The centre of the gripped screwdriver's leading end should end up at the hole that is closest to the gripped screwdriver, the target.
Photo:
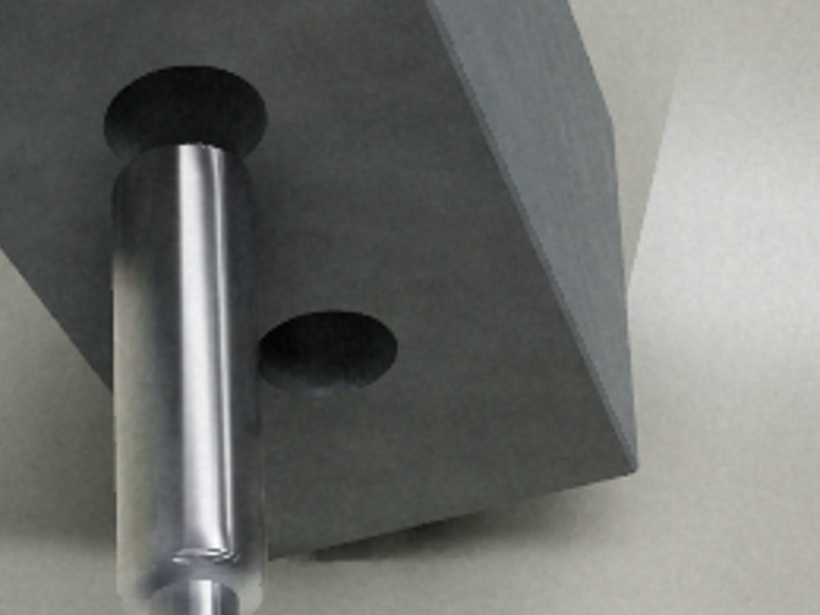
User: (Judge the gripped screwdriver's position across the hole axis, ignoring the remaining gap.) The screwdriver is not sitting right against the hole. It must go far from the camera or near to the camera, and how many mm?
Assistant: Near to the camera, by 6.4 mm.

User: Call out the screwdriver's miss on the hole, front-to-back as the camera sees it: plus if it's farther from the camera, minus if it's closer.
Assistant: +6.4 mm
